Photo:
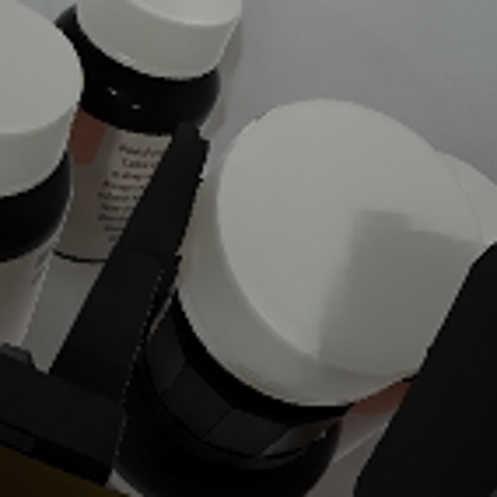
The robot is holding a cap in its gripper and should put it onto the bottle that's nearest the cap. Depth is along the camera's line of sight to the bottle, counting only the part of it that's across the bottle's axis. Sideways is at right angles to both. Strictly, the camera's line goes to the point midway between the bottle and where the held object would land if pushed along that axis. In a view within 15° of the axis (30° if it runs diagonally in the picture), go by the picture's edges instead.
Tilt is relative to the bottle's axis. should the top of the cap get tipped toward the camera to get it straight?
no

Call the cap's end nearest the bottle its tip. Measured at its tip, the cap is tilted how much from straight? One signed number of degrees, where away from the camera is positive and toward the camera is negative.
+13°

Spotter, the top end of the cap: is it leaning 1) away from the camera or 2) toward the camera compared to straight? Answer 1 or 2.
2

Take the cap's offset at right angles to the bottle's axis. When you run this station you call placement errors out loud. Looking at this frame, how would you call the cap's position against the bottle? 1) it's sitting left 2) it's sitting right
1

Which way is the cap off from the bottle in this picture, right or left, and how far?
Left, 2 mm
